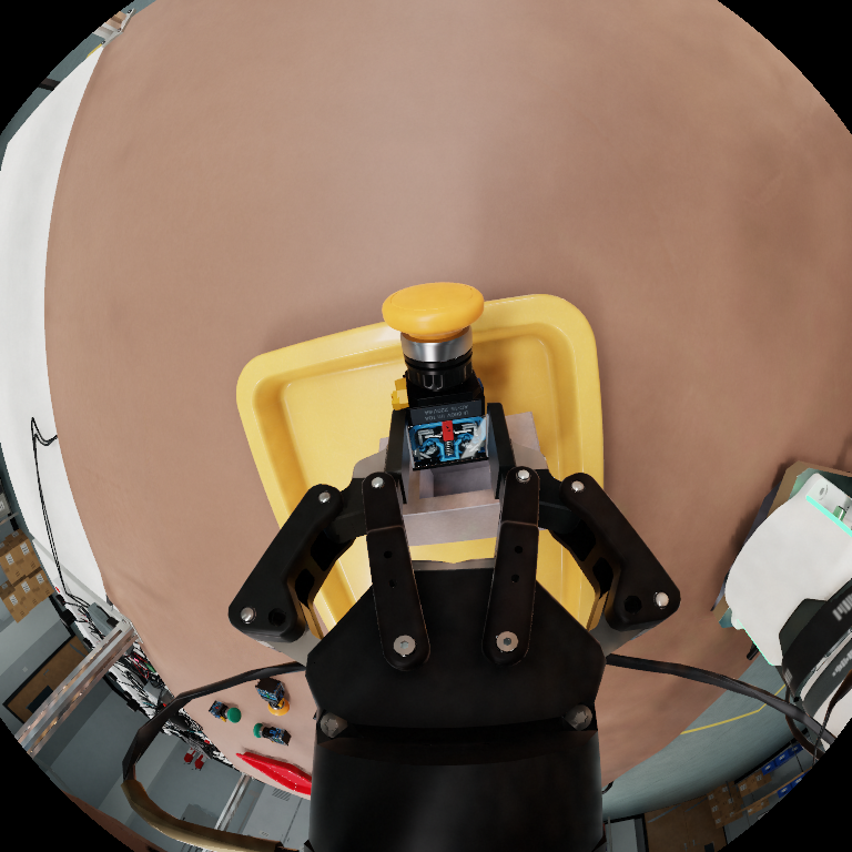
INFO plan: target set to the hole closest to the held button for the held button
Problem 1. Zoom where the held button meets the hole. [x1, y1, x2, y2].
[260, 270, 570, 580]
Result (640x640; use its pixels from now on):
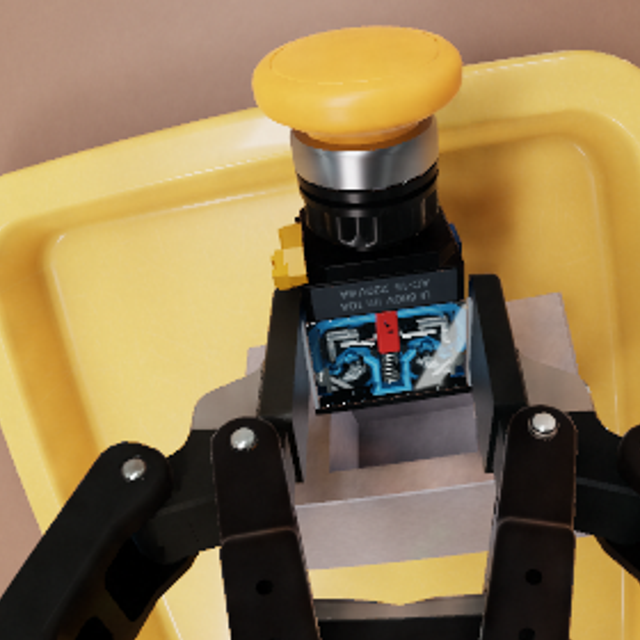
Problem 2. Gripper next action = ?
Tilt the held button's back end 13 degrees left and 8 degrees to the near side, pivoting on its leading end. Roll it 8 degrees clockwise, as seen from its back end. Move the held button 1.7 mm left. Then guide it straight in.
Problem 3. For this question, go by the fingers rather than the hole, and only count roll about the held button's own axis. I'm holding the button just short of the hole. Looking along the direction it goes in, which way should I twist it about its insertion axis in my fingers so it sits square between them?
Clockwise
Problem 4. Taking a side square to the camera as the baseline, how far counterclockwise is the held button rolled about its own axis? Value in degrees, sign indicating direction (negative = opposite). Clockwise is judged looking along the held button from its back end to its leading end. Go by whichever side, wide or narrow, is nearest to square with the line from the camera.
4
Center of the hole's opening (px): [400, 411]
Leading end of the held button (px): [386, 363]
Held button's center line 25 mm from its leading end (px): [378, 280]
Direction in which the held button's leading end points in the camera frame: [0.11, 0.76, 0.64]
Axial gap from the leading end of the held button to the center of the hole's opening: 22.1 mm
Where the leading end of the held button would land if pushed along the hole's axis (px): [406, 410]
